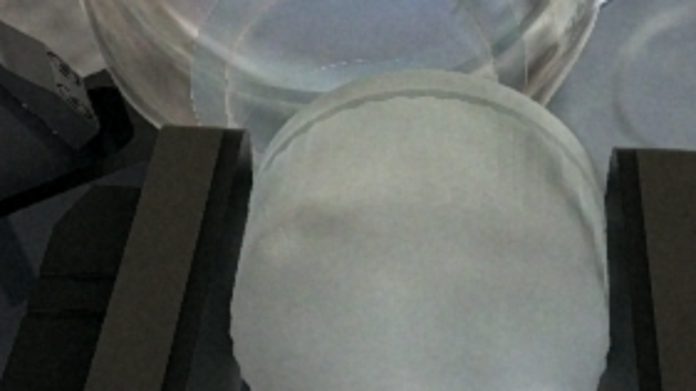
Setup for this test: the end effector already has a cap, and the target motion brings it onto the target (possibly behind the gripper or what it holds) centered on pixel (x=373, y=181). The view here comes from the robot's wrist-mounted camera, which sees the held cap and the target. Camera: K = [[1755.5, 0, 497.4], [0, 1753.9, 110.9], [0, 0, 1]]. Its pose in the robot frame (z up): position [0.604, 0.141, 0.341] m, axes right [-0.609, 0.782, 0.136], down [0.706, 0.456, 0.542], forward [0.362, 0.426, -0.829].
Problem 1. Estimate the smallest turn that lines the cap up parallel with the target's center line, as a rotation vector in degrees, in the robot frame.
[-7, -5, 0]
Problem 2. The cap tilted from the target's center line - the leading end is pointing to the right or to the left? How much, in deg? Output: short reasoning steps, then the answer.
Leading end at [427, 222]
10 mm back along its center line: [421, 295]
If it were straight, that would be at [440, 295]
The difference has a component of 19.2 px to the left
At about 12.41 px/mm, that's 19.2 / 12.41 = 1.5 mm
Its tail end leans asin(1.5 / 10) = 9° that way, so its leading end points to the right
=> 9° right
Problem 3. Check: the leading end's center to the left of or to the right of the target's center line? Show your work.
Leading end at [427, 222], target at [373, 181]
Gap along the axis ≈ 3.5 mm
Pushed straight on, it lands at [423, 198]
Its miss has a component of 46.5 px to the right
Scale that way ≈ 11.57 px/mm
Offset = 46.5 / 11.57 = 4.0 mm
=> right
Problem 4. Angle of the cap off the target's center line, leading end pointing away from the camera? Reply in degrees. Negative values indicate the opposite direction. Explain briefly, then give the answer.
Leading end at [427, 222]
10 mm back along its center line: [421, 295]
If it were straight, that would be at [440, 295]
The difference has a component of 1.9 px nearer to the camera
At about 9.62 px/mm, that's 1.9 / 9.62 = 0.2 mm
Its tail end leans asin(0.2 / 10) = 1° that way, so its leading end points further from the camera
=> 1
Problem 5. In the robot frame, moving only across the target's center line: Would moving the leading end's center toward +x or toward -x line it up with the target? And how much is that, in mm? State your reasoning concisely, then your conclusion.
Move to the right ≈ -4.0 mm, along [-0.69, 0.73, 0.00]
Move further from the camera ≈ -2.6 mm, along [0.73, 0.69, 0.00]
x: -4.0 × -0.69 + -2.6 × 0.73 = 0.9 mm
=> 0.9 mm +x
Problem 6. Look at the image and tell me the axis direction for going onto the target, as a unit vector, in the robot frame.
[0.00, 0.00, -1.00]
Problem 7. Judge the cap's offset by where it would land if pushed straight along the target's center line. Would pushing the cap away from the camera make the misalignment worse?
Yes
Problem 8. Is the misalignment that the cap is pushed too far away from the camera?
Yes
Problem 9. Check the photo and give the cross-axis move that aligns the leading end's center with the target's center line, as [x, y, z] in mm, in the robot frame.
[0.9, -4.7, 0.0]
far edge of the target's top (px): [392, 294]
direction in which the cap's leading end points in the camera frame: [0.02, -0.54, 0.84]
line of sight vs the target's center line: 35°
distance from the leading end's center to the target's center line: 4.8 mm
